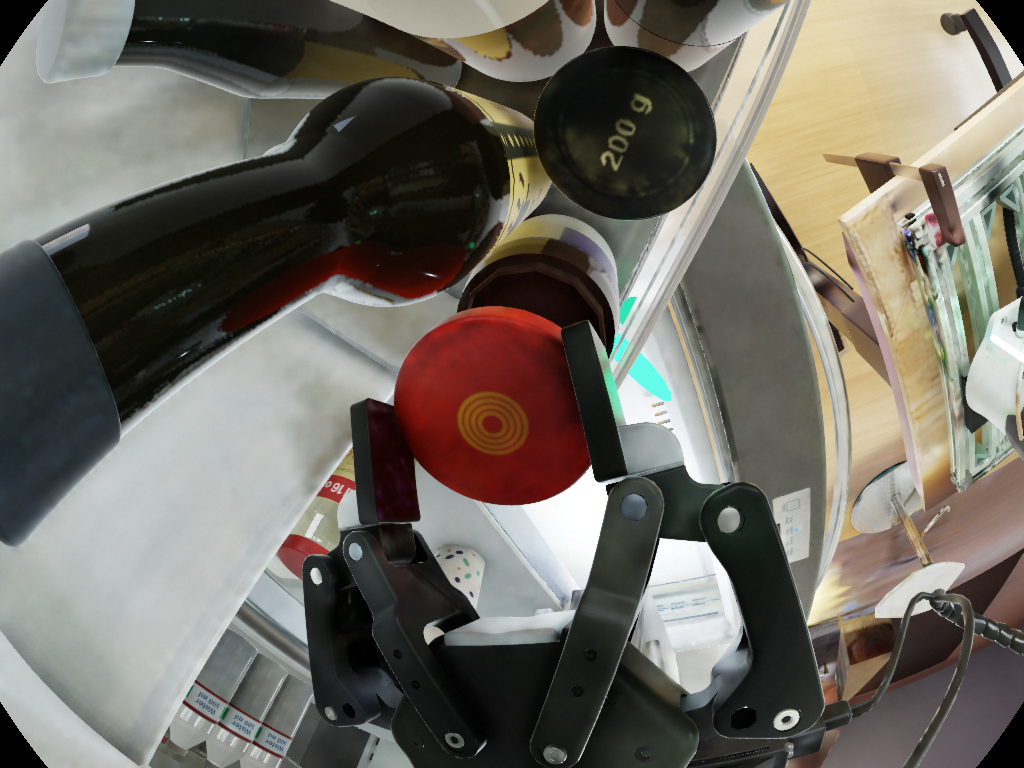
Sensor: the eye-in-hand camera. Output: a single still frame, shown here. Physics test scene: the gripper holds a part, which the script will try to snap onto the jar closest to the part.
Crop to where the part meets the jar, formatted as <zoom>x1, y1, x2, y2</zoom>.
<zoom>310, 150, 660, 500</zoom>
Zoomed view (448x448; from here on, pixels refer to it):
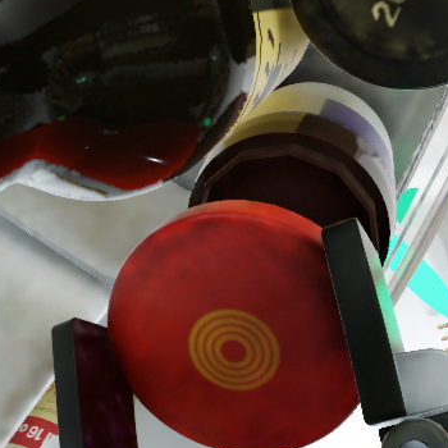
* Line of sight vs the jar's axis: 28°
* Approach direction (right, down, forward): [0.22, -0.52, 0.83]
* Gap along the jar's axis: 37.5 mm

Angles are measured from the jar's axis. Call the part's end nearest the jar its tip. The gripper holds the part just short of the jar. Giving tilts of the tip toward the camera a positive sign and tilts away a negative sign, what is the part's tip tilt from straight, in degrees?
-7°

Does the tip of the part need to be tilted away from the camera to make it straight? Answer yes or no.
no
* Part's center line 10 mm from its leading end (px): (234, 349)
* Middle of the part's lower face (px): (243, 328)

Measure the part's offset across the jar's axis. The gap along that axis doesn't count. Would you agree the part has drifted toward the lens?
No
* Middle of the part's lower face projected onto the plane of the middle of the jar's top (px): (274, 258)
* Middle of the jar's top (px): (281, 243)
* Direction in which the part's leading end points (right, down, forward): [0.19, -0.42, 0.89]
